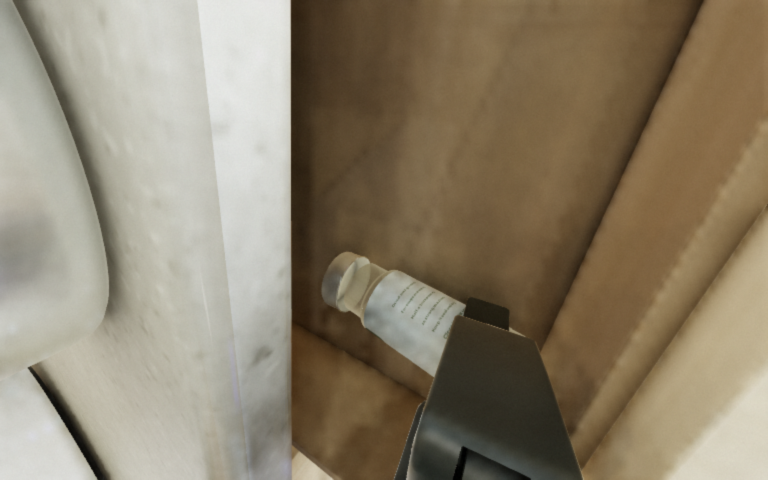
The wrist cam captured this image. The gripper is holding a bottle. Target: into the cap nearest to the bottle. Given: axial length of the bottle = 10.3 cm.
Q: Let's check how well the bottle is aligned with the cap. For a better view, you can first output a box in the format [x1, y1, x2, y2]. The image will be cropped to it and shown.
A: [280, 200, 490, 410]
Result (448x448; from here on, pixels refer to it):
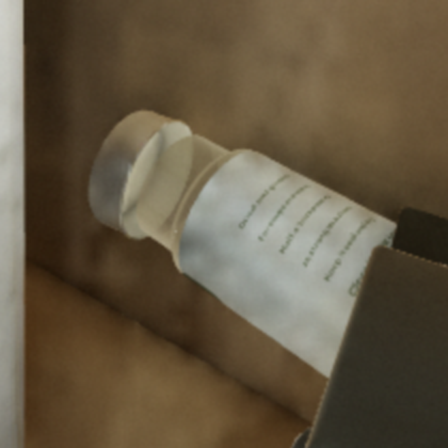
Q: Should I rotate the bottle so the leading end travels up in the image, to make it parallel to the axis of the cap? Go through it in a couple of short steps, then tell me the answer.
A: Leading end at [176, 185]
50 mm back along its center line: [306, 264]
If it were straight, that would be at [319, 246]
The difference has a component of 21.3 px down in the image
At about 3.56 px/mm, that's 21.3 / 3.56 = 6.0 mm
Its back end leans asin(6.0 / 50) = 7° that way, so its leading end points up in the image
Final answer: no
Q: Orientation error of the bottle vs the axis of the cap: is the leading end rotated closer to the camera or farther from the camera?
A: farther
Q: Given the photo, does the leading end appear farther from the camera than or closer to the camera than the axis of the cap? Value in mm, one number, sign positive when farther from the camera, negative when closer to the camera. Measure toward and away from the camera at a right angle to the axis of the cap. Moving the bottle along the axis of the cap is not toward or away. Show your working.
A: Leading end at [176, 185], cap at [159, 179]
Gap along the axis ≈ 3.9 mm
Pushed straight in, it lands at [166, 181]
Its miss has a component of 7.2 px farther from the camera
Scale that way ≈ 1.36 px/mm
Offset = 7.2 / 1.36 = 5.3 mm
Final answer: 5.3
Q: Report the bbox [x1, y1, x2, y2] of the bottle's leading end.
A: [136, 135, 212, 235]
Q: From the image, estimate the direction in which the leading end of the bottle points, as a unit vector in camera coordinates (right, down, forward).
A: [-0.77, -0.35, 0.53]
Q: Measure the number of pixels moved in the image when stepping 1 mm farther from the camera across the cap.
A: 1.4
